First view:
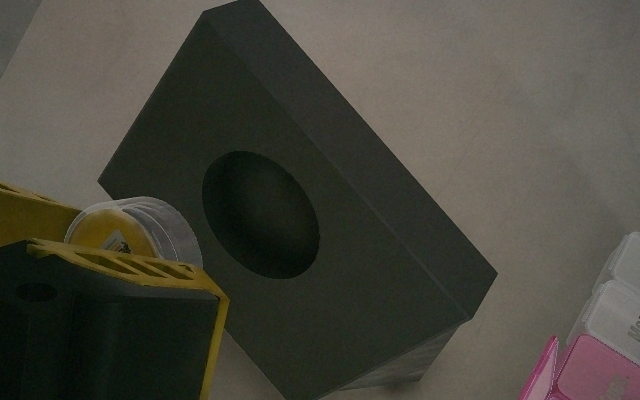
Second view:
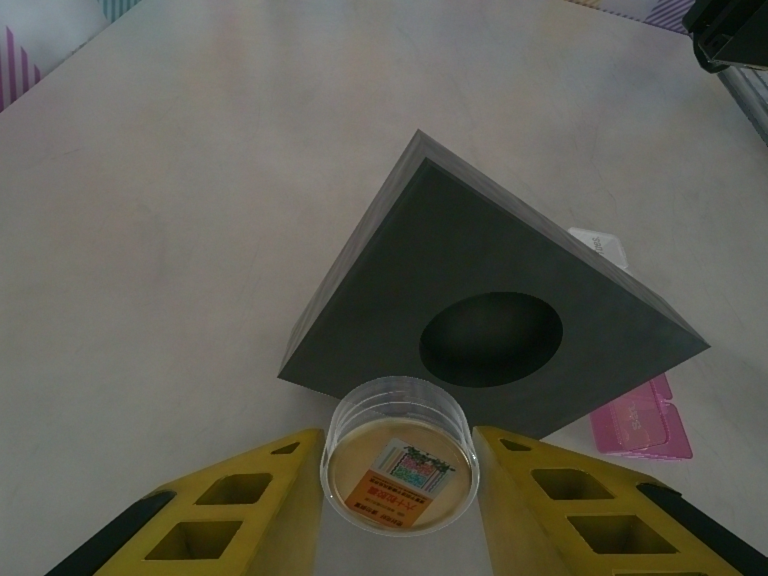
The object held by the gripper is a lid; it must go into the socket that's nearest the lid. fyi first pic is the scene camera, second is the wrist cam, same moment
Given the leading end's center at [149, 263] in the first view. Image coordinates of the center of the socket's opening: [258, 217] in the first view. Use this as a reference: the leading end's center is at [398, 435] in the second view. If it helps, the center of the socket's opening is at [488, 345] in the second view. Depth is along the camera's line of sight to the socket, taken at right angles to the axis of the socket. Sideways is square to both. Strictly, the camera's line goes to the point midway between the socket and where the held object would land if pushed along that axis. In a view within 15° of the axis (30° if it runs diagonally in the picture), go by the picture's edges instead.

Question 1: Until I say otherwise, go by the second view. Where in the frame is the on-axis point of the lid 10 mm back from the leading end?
[398, 464]
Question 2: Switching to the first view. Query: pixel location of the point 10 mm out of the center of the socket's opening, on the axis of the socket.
[236, 234]
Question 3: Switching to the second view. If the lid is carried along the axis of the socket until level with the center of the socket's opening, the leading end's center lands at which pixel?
[397, 386]
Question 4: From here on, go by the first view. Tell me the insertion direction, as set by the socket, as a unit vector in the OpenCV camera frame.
[0.51, -0.43, 0.75]
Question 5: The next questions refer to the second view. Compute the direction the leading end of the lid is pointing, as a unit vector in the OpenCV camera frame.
[0.04, -0.31, 0.95]
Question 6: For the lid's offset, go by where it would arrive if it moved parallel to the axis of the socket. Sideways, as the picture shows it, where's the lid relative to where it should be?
Too far left
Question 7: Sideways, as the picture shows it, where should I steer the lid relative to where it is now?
Further right
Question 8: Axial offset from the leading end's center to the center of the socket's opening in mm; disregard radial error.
16.0 mm
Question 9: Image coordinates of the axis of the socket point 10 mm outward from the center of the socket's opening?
[498, 375]
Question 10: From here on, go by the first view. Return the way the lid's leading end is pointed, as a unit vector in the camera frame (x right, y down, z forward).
[0.45, -0.10, 0.89]
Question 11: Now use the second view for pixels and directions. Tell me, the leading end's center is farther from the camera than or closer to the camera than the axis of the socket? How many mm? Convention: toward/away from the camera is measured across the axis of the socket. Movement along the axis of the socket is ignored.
14.4 mm farther
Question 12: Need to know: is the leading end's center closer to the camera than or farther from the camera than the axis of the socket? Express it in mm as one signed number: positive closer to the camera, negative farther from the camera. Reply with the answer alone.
-14.4
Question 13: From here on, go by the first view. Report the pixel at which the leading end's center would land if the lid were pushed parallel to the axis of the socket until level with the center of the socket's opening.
[185, 237]
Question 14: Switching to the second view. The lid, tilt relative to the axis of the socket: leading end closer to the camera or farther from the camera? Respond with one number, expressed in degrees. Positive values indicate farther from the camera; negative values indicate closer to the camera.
20.5
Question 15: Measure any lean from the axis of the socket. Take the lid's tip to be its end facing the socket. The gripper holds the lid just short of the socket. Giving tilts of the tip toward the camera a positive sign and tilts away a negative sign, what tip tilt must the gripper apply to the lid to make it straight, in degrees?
+20.5°
